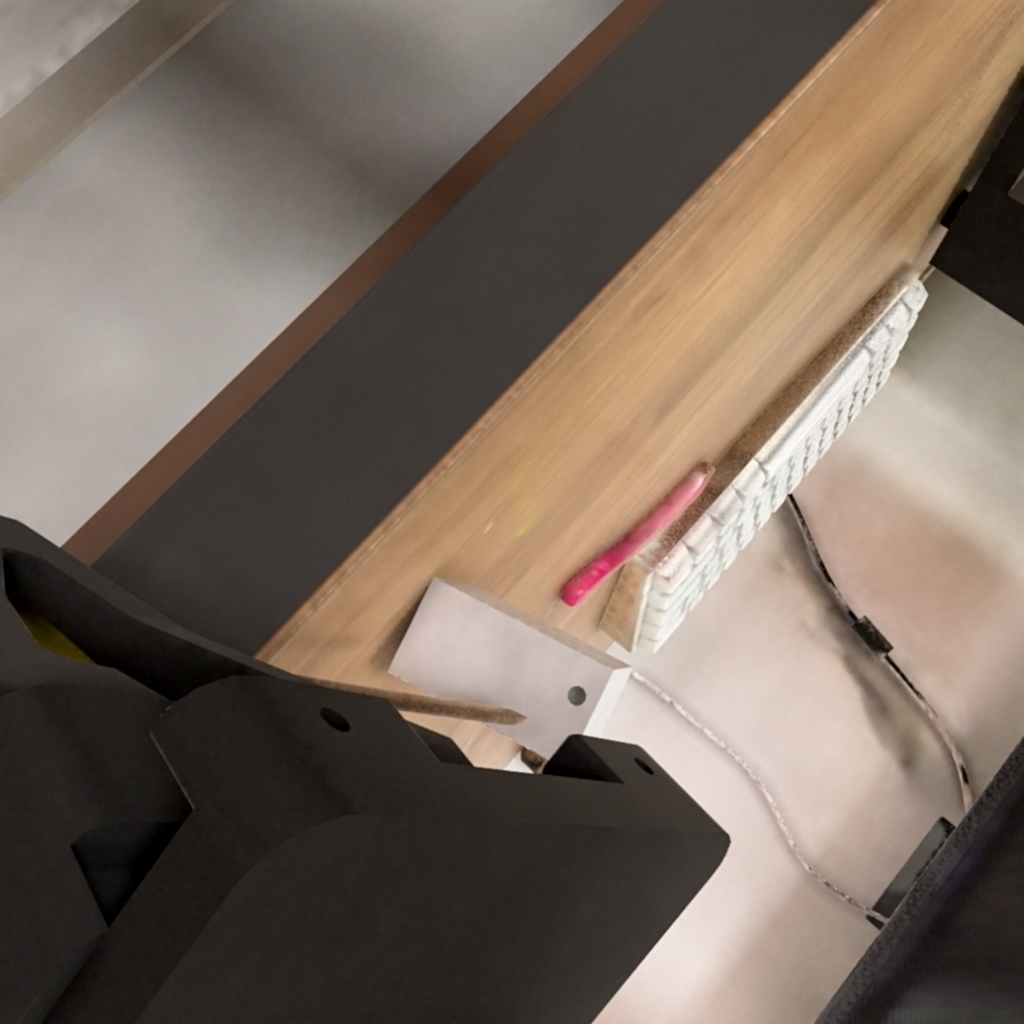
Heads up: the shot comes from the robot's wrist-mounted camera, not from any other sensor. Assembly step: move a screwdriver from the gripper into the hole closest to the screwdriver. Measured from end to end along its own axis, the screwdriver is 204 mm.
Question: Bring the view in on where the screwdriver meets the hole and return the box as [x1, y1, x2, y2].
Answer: [470, 620, 620, 770]
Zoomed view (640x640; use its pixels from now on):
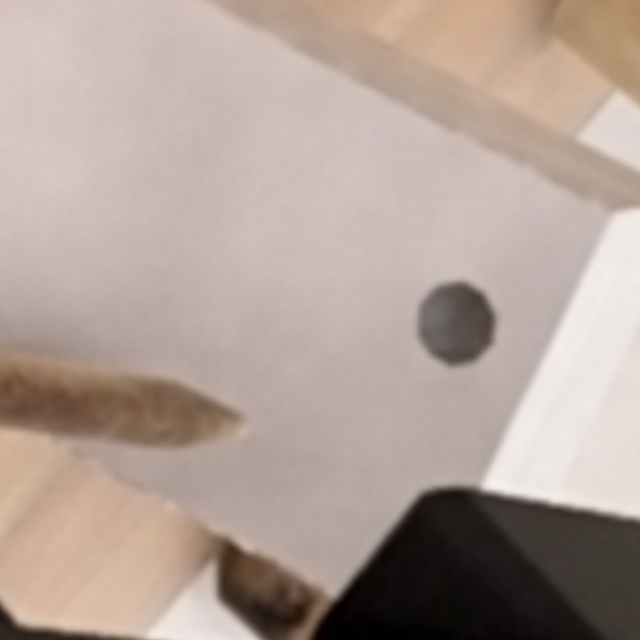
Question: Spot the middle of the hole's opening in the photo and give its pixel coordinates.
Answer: (456, 323)
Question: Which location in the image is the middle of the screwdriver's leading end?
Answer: (238, 425)
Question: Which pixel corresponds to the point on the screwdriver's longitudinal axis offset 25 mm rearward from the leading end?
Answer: (11, 389)
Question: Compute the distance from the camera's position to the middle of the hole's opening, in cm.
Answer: 30.0 cm
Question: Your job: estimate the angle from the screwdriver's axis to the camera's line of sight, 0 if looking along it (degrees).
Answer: 31°
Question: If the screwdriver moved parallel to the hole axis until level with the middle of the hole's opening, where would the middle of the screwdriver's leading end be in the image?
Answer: (316, 401)
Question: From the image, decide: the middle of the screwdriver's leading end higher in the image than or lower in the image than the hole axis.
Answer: Lower
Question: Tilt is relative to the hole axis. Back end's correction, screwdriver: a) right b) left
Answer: a
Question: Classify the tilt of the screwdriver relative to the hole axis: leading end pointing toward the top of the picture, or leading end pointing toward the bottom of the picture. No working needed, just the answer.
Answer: Down
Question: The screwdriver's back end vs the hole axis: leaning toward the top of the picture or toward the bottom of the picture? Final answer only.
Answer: Up
